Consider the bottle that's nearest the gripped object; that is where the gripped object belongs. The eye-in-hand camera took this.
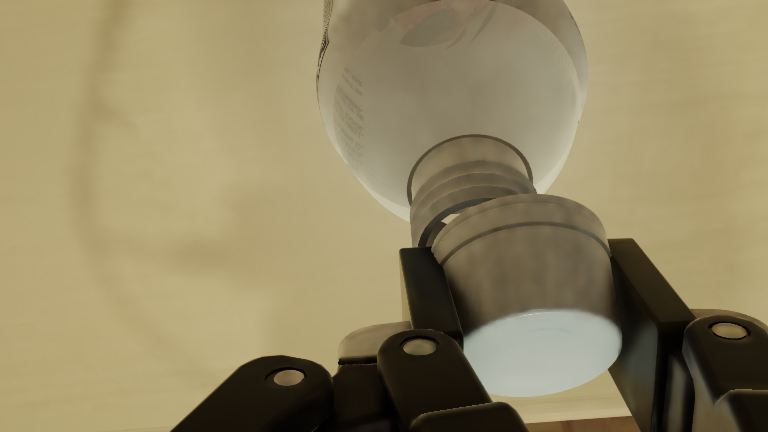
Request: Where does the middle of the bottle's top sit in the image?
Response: (481, 250)
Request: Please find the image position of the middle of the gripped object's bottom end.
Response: (517, 249)
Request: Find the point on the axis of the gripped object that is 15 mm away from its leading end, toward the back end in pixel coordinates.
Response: (529, 317)
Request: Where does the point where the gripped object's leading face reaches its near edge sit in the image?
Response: (506, 194)
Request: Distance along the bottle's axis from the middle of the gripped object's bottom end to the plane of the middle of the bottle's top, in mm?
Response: 5.1 mm
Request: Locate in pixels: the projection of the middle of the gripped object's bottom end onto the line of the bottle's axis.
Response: (484, 266)
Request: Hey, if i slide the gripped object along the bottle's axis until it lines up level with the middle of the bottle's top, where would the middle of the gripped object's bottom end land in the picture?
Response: (513, 233)
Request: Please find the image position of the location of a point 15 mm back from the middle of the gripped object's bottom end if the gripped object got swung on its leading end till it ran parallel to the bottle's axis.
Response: (529, 304)
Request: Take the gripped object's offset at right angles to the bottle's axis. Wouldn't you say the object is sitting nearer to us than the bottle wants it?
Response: Yes
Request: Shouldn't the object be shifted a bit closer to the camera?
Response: No
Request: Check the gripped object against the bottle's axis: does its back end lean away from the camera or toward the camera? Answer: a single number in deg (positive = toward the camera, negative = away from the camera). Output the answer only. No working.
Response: -13
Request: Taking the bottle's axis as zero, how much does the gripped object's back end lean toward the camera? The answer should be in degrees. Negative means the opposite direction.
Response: -13
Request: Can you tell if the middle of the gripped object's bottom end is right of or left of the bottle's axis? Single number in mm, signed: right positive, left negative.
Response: 6.6
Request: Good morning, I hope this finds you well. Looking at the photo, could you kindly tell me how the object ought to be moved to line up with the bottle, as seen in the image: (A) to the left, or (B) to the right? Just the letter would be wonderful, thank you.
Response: A
